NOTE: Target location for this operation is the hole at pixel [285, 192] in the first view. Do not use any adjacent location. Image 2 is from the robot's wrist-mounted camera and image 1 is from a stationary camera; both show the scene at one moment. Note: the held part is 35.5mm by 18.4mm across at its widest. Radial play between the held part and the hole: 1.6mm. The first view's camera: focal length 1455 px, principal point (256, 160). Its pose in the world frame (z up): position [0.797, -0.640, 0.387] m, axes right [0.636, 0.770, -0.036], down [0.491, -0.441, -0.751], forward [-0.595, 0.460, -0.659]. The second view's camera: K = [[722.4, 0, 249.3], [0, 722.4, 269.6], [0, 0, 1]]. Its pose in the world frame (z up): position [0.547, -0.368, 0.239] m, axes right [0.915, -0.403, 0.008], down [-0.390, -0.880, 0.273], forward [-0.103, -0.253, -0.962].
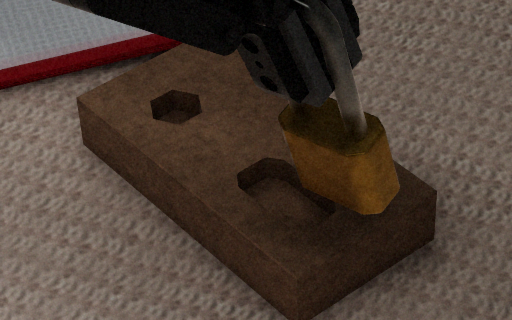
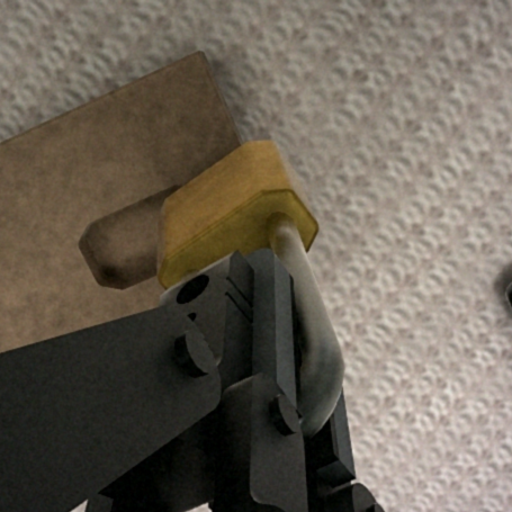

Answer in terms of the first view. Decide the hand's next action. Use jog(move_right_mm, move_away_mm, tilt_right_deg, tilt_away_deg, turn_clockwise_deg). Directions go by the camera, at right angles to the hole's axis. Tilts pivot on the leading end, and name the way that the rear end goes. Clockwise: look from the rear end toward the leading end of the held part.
jog(-21.5, 17.2, 11, 9, 12)
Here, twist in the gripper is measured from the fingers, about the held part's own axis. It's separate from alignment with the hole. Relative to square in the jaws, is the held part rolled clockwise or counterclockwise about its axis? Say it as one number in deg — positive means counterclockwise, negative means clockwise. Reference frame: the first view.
0.9
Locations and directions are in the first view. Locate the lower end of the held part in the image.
(348, 182)
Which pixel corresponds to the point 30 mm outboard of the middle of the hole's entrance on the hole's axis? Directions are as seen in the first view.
(283, 127)
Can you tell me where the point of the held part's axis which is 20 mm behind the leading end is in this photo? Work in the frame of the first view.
(336, 145)
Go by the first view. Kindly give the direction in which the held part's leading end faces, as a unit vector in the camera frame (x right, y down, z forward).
[0.23, 0.62, 0.75]
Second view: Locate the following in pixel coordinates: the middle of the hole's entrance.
(148, 238)
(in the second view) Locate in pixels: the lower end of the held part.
(226, 196)
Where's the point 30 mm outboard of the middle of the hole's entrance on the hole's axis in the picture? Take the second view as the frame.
(132, 267)
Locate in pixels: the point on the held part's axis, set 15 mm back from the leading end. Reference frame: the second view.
(231, 222)
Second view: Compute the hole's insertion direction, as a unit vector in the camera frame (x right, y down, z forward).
[-0.01, -0.27, 0.96]
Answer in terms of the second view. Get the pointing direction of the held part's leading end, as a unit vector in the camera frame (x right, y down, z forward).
[-0.10, -0.49, 0.87]
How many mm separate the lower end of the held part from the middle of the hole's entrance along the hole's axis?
19.8 mm
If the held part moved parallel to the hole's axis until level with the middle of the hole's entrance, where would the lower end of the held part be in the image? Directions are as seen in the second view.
(228, 184)
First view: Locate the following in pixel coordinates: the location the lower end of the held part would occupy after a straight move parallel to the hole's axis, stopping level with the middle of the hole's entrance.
(347, 225)
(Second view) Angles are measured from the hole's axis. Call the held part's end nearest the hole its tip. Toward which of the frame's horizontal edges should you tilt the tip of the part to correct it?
Toward the bottom edge
